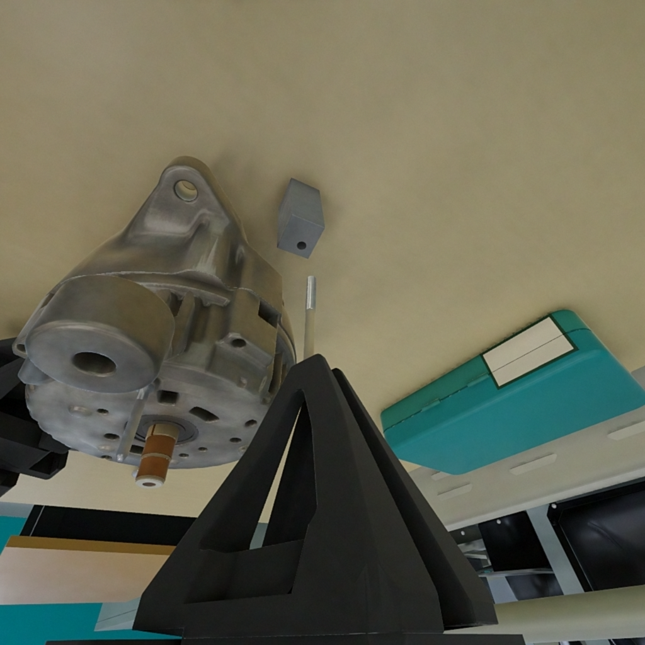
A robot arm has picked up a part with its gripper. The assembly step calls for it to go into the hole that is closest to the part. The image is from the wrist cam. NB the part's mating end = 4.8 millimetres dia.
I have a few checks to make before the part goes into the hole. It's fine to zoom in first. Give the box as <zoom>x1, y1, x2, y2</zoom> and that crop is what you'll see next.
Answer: <zoom>260, 220, 360, 320</zoom>
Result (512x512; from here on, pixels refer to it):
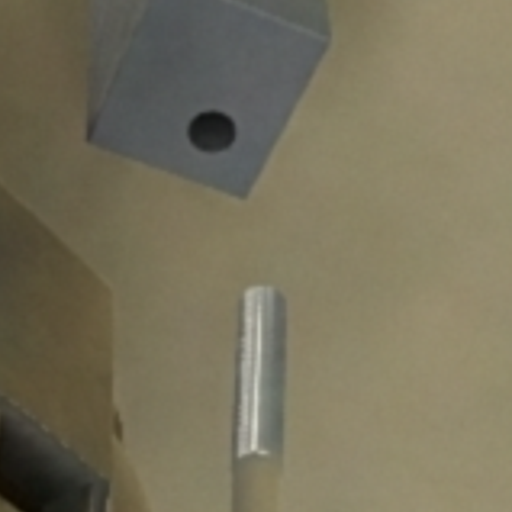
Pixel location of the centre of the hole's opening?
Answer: x=212, y=132
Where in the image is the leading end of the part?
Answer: x=263, y=300
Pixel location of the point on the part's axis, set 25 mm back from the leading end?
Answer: x=256, y=475
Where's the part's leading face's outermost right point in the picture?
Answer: x=287, y=300
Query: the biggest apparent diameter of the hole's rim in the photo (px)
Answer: 50 px
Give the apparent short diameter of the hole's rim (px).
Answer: 42 px
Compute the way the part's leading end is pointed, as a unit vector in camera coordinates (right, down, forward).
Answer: [0.00, -0.72, 0.69]
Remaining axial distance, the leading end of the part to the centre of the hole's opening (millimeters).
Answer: 29.3 mm
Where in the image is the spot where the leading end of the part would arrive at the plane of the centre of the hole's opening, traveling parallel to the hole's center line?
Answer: x=249, y=136
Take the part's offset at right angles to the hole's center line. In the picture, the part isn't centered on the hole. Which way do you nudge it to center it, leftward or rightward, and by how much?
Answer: Leftward, 4.2 mm
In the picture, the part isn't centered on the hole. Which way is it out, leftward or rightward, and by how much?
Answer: Rightward, 4.2 mm
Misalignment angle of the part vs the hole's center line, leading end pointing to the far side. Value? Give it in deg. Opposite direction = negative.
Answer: 0
